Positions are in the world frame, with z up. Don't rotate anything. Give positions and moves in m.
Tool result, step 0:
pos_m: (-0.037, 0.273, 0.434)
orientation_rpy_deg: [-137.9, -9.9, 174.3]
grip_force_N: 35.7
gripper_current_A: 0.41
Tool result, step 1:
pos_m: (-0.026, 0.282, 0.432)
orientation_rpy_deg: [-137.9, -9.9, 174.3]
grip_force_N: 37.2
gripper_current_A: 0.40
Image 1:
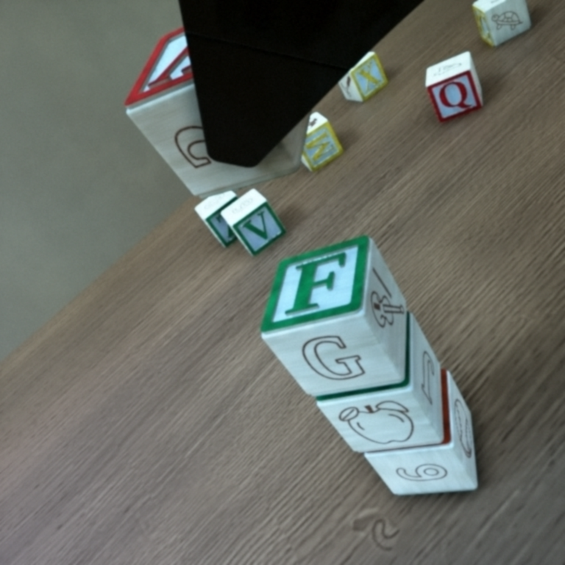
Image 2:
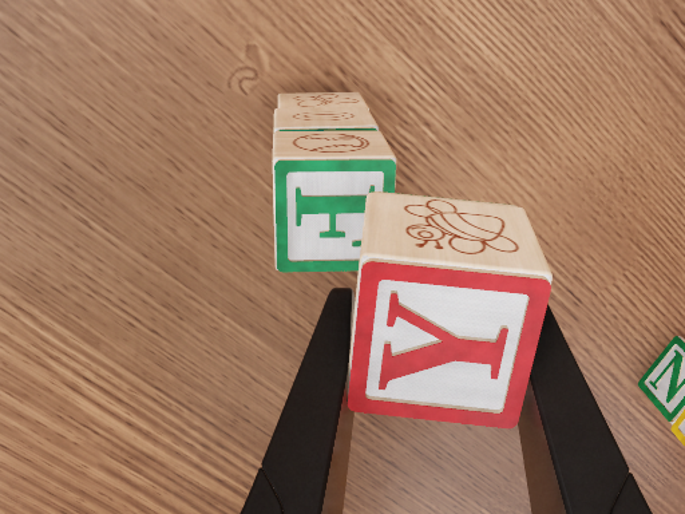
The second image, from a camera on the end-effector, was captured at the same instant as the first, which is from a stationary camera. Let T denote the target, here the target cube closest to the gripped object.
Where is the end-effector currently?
(-0.026, 0.282, 0.432)
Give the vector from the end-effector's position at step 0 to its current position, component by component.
(0.011, 0.009, -0.002)
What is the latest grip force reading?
37.2 N
